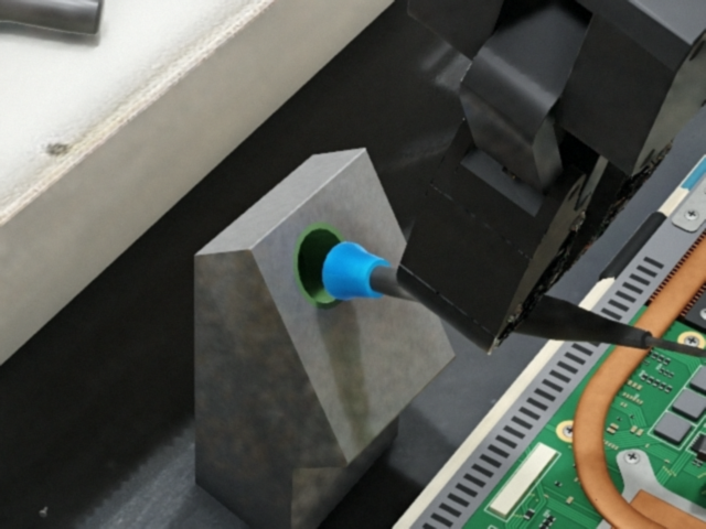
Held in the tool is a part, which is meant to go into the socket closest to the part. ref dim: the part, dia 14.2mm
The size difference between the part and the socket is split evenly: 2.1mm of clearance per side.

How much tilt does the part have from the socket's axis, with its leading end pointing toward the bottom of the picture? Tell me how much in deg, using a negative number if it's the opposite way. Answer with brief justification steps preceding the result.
Leading end at (340, 269)
50 mm back along its center line: (489, 304)
If it were straight, that would be at (497, 253)
The difference has a component of 49.3 px toward the bottom of the picture
At about 4.25 px/mm, that's 49.3 / 4.25 = 11.6 mm
Its rear end leans asin(11.6 / 50) = 13° that way, so its leading end points toward the top of the picture
=> -13

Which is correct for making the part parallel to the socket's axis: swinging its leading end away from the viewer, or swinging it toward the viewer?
Toward

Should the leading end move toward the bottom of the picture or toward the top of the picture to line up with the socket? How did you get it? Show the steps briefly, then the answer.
Leading end at (340, 269), socket at (323, 265)
Gap along the axis ≈ 4.9 mm
Pushed straight in, it lands at (325, 271)
Its miss has a component of 5.8 px toward the bottom of the picture
Scale that way ≈ 4.02 px/mm
Offset = 5.8 / 4.02 = 1.4 mm
=> Up

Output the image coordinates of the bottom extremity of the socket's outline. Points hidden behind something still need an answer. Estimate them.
(326, 303)

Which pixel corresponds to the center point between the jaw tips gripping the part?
(493, 313)

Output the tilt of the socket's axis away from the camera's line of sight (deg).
48 degrees

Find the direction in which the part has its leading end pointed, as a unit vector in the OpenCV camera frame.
[-0.70, -0.16, 0.69]

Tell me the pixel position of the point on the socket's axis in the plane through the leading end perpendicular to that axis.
(337, 264)
